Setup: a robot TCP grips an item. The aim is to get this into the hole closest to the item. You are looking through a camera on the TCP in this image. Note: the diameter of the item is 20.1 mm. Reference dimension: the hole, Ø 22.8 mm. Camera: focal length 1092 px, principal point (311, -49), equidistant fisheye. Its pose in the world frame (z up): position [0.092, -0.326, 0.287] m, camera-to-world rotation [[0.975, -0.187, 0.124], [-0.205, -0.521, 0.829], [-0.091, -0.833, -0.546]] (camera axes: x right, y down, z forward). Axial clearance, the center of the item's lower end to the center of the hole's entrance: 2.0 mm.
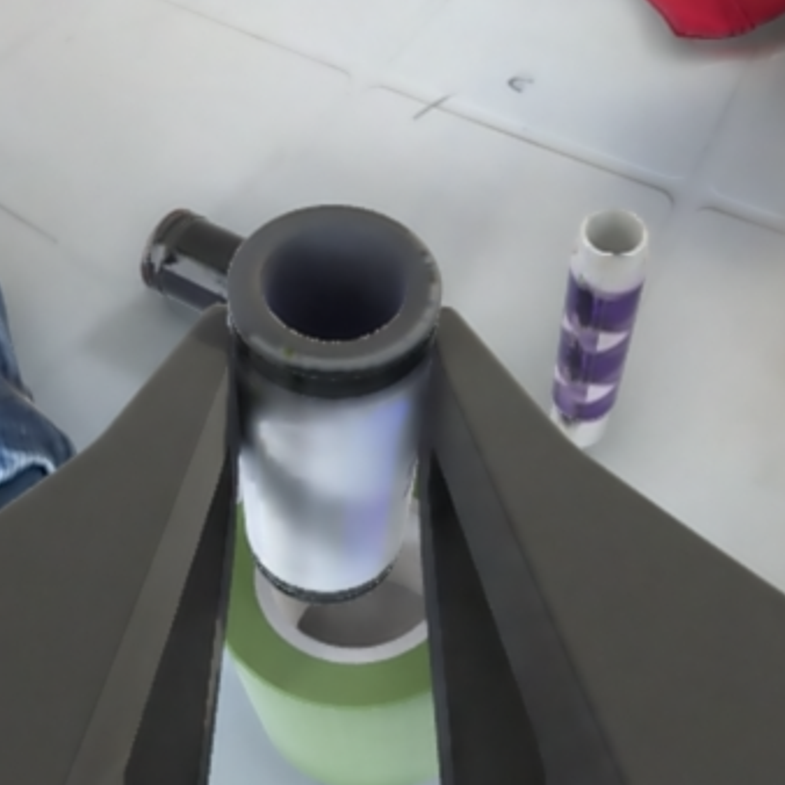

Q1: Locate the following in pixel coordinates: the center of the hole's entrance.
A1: (357, 570)
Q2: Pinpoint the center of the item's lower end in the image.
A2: (325, 539)
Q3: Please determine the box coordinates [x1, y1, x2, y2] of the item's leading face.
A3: [250, 476, 400, 606]
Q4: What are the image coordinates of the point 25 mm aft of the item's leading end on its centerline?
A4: (328, 450)
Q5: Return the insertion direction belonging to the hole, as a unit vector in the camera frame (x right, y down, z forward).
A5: [0.09, 0.83, 0.55]
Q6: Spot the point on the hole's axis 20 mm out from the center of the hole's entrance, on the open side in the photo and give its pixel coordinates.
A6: (346, 503)
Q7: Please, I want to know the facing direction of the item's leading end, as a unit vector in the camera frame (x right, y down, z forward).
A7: [0.00, 0.82, 0.57]
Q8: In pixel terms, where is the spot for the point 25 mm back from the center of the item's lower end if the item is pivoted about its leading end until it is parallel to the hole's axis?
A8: (307, 446)
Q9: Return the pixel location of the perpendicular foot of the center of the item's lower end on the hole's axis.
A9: (356, 564)
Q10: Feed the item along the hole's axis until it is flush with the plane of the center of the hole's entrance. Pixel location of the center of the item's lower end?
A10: (326, 545)
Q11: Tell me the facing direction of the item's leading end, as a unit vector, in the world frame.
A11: [-0.09, 0.04, -1.00]
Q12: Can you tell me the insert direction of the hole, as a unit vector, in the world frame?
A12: [0.00, 0.00, -1.00]
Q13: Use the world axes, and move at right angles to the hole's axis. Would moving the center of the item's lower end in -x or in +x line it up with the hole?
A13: +x
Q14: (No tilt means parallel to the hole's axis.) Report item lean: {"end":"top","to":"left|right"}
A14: {"end":"top","to":"right"}
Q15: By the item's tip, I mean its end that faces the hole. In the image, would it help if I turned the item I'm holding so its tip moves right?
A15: Yes
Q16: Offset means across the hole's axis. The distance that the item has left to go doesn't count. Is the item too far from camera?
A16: Yes
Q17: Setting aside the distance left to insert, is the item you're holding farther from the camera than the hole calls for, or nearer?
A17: Farther
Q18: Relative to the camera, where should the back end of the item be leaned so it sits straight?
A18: Away from the camera
